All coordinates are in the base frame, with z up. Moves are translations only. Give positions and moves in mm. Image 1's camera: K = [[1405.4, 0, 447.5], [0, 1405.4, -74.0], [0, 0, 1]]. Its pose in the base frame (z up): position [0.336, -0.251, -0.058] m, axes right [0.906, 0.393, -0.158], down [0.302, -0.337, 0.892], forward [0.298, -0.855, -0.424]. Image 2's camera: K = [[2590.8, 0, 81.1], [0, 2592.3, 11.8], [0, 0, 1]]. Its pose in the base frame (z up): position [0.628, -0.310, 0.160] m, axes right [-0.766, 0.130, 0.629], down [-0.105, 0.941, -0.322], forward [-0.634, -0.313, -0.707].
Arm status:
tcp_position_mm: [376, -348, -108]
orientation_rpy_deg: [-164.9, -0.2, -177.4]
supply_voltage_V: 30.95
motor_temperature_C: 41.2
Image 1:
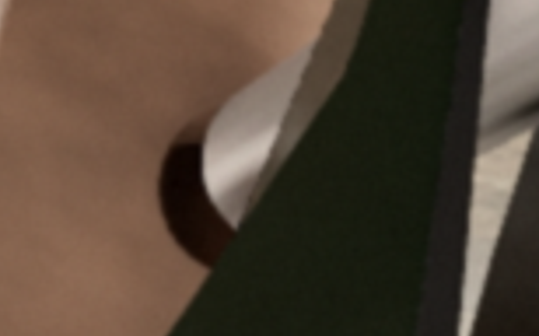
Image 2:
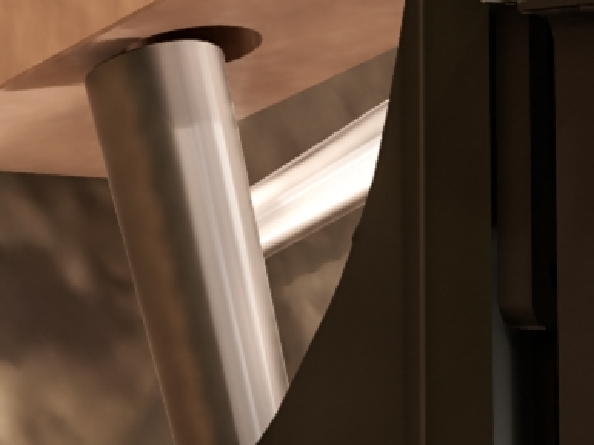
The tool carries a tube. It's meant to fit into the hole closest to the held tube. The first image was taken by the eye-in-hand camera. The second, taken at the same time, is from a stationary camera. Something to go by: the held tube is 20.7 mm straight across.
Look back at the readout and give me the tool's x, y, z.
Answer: [376, -348, -108]
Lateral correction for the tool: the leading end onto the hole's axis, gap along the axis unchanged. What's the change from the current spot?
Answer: [-4, 0, 4]
